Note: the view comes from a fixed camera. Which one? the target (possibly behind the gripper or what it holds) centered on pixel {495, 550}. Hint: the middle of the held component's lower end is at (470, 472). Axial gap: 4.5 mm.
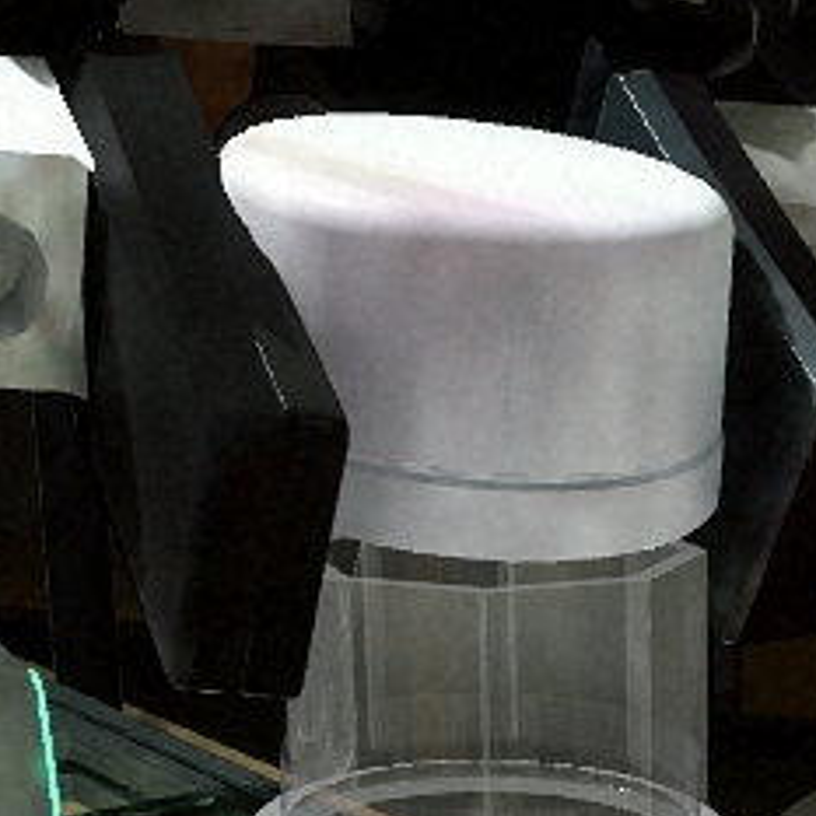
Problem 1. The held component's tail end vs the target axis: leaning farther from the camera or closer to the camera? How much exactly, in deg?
closer, 11.0°
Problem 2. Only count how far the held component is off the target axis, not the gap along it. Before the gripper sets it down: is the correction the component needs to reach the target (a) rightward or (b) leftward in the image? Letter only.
a
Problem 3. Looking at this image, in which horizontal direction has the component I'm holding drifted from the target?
To the left.
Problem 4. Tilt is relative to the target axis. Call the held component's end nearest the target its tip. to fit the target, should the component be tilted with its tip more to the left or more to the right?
right
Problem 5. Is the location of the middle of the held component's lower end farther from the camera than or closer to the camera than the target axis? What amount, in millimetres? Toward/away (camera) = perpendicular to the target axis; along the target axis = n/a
farther, 3.3 mm
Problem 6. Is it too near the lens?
No
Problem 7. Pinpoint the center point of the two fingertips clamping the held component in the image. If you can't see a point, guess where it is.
(560, 575)
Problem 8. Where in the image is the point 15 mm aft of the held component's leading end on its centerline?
(483, 240)
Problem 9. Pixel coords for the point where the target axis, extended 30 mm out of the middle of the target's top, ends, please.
(482, 53)
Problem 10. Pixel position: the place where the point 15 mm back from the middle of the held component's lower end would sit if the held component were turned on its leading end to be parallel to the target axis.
(463, 232)
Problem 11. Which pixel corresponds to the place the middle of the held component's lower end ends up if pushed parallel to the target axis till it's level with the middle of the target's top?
(472, 540)
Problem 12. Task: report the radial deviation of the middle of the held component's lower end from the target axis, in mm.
3.6 mm
